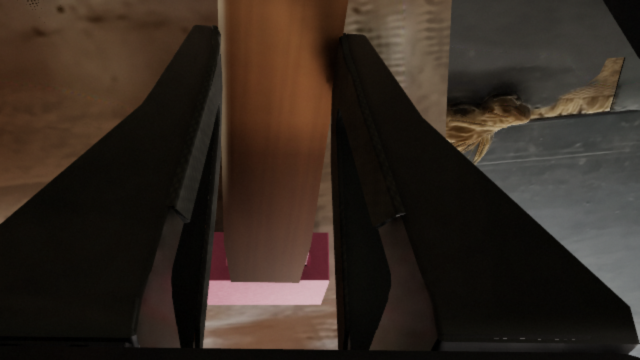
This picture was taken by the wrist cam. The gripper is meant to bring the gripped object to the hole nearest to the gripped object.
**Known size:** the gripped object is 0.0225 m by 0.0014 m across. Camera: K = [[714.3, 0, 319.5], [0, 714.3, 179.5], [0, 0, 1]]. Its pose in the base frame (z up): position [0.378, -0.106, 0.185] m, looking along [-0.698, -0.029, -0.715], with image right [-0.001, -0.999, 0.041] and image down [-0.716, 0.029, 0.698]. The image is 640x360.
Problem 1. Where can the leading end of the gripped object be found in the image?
[265, 280]
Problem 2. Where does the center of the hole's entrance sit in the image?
[268, 255]
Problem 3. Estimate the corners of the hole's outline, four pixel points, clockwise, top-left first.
[226, 245], [310, 246], [310, 266], [225, 265]
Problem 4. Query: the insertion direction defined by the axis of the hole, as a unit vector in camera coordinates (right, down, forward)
[-0.07, 0.35, 0.94]
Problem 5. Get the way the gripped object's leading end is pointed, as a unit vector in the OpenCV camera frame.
[-0.09, 0.61, 0.79]
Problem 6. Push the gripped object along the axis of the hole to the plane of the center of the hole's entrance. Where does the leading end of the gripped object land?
[265, 302]
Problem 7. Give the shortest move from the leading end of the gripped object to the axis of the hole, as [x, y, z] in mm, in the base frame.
[6.6, -1.1, -14.0]
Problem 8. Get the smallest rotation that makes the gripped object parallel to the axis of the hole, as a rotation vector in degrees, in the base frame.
[-2, -17, 2]
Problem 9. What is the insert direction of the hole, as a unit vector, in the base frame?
[-0.90, 0.05, -0.43]
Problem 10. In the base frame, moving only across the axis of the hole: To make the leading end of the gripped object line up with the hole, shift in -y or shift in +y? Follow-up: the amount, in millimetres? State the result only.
-y, 1 mm
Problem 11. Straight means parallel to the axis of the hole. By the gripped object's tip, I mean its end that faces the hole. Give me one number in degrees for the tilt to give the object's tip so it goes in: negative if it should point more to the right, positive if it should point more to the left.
-2°
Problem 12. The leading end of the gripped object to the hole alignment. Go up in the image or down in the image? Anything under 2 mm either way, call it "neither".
up
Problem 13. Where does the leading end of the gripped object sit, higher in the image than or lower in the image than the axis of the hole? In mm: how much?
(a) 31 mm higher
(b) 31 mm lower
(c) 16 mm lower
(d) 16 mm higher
c
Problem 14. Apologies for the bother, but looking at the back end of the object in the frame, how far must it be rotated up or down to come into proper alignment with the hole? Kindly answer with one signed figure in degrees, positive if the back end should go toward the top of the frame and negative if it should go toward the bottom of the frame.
-17°
